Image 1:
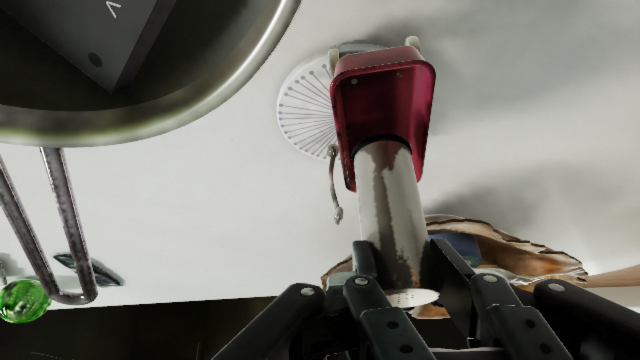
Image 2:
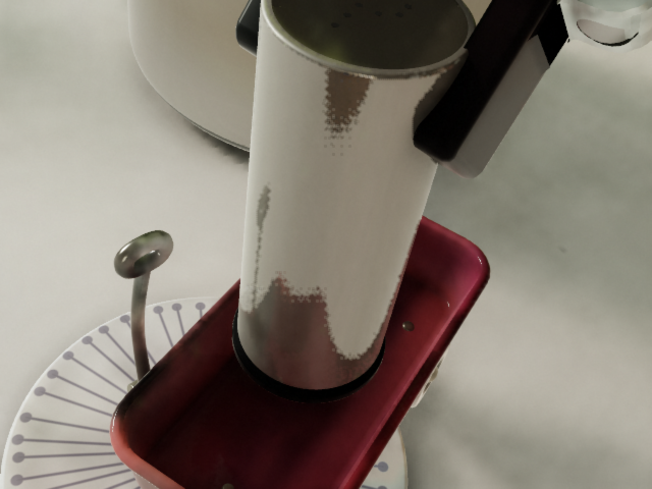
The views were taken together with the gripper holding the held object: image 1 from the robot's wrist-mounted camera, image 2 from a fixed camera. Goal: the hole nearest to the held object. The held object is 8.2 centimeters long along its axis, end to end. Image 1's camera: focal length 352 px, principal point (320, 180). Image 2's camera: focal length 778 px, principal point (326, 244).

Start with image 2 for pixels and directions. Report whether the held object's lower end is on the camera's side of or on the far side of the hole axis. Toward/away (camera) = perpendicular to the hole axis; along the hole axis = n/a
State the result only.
camera's side
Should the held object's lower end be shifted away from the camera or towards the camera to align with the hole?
away
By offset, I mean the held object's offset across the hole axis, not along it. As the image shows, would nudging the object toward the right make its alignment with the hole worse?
No
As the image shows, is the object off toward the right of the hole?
No
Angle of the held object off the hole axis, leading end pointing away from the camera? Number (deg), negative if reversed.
1
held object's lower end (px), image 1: (381, 153)
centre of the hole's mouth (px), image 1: (383, 141)
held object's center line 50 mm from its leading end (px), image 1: (393, 232)
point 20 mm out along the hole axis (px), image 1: (387, 169)
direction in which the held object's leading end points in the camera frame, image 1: [-0.02, -0.83, 0.56]
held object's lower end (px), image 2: (308, 337)
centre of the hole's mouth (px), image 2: (325, 332)
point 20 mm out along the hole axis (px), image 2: (339, 276)
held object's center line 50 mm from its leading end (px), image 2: (339, 172)
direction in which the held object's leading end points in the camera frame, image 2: [-0.13, 0.67, 0.73]
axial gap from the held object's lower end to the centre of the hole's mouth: 3.3 mm
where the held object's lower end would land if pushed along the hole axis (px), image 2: (306, 346)
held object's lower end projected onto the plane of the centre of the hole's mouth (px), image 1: (380, 148)
